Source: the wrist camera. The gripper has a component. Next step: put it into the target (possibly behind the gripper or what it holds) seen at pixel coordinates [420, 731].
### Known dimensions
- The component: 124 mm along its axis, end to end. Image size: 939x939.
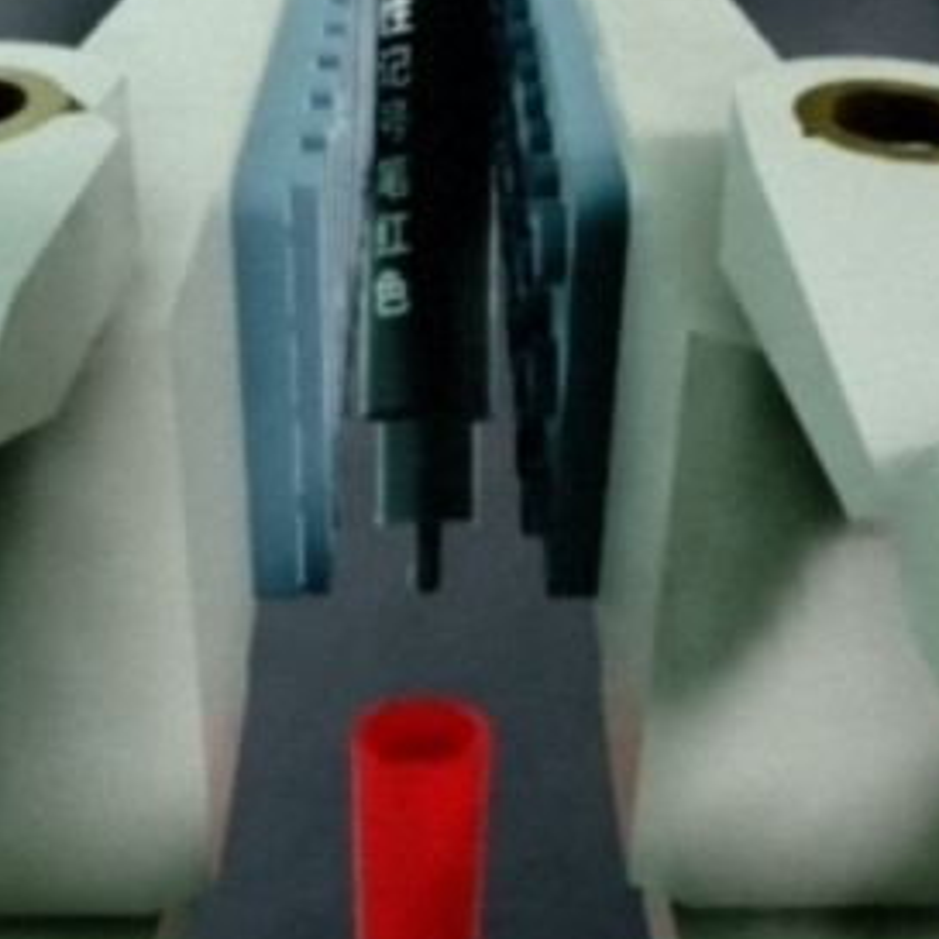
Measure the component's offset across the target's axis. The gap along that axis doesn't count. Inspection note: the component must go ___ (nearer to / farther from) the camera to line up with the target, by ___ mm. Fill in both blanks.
Farther from, 6 mm
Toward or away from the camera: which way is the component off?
Toward the camera
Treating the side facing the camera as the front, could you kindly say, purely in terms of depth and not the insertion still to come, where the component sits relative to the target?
In front of it
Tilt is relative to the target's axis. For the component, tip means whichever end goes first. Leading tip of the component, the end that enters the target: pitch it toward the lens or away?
Away
